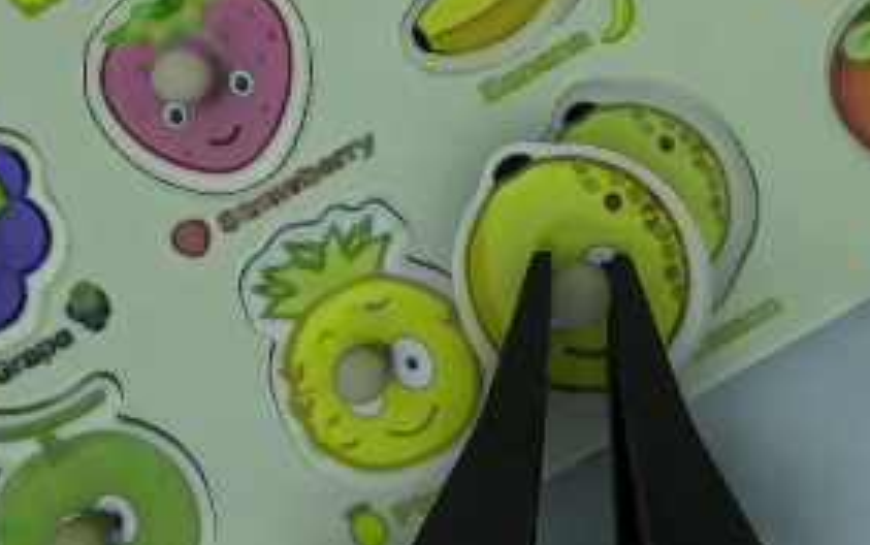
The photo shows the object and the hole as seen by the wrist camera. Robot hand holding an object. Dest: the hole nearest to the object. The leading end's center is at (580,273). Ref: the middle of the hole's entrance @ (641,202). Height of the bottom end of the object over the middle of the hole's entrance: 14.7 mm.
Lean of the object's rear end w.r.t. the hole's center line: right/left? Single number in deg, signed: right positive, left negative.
1
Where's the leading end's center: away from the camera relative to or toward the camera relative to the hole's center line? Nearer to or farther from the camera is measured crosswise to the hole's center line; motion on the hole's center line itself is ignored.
Away
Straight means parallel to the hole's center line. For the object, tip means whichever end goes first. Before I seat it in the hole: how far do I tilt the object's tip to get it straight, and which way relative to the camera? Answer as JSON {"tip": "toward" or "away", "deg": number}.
{"tip": "toward", "deg": 4}
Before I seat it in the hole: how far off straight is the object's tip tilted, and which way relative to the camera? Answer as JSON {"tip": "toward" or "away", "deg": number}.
{"tip": "away", "deg": 4}
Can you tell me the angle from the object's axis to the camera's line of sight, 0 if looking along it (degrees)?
15 deg
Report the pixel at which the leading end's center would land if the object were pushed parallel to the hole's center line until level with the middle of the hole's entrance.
(578,250)
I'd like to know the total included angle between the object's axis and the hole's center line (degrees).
4 deg
